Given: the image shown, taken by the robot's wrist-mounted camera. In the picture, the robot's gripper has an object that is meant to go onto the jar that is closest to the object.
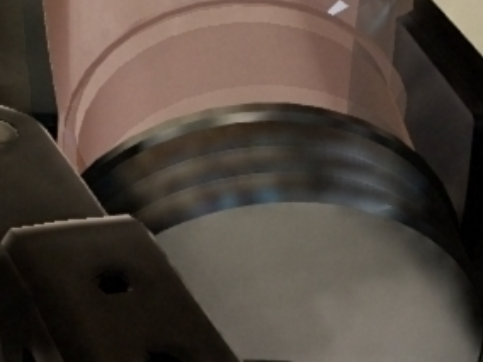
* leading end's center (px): (244, 262)
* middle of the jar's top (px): (254, 218)
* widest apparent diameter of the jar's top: 345 px
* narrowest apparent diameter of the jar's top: 247 px
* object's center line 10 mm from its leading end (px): (261, 338)
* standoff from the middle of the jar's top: 0.006 m
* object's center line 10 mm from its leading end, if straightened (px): (257, 338)
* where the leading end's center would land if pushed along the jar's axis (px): (237, 223)
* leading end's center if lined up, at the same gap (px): (261, 256)

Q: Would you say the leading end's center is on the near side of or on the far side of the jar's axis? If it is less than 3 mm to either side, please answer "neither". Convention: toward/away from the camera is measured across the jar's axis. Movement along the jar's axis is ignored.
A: neither

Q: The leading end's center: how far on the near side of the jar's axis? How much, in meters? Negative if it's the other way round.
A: 0.000

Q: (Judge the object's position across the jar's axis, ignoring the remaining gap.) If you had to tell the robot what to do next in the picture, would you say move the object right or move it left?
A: I'd say move it right.

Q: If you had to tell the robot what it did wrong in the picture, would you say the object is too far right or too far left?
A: I'd say it's too far left.

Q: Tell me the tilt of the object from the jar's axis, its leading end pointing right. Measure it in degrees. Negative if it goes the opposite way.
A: -2.3

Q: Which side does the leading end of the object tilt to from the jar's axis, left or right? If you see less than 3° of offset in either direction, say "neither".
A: neither
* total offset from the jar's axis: 0.002 m
